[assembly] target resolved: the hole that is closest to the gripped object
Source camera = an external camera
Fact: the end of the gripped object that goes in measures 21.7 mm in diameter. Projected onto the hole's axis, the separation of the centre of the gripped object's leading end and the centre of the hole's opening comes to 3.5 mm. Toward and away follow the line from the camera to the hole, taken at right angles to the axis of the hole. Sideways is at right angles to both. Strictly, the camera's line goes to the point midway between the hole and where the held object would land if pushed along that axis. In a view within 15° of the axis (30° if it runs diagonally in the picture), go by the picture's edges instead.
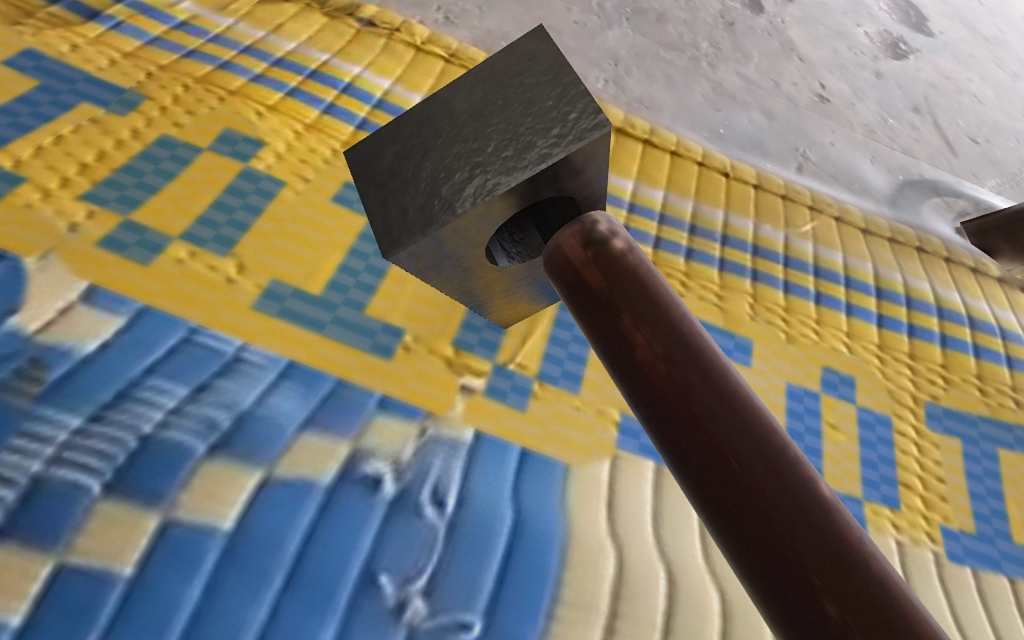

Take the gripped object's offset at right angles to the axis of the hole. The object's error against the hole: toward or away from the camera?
Away

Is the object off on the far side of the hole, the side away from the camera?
Yes

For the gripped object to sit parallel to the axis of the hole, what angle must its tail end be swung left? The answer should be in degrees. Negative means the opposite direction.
4

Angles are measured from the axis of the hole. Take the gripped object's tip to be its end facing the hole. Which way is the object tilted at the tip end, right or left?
Left

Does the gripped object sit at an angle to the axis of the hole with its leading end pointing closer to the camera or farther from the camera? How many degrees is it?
4° farther

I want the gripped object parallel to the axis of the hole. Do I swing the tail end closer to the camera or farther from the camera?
Farther

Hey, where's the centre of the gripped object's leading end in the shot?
(575,241)

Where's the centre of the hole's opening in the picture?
(534,235)

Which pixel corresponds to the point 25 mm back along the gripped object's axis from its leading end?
(632,321)

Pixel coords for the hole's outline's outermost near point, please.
(517,211)

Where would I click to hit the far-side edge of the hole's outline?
(546,252)

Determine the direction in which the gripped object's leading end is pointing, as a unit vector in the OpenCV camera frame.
[-0.45, -0.82, 0.35]

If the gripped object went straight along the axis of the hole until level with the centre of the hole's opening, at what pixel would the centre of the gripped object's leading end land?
(569,230)

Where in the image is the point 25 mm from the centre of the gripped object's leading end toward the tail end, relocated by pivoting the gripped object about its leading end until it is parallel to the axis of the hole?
(625,327)
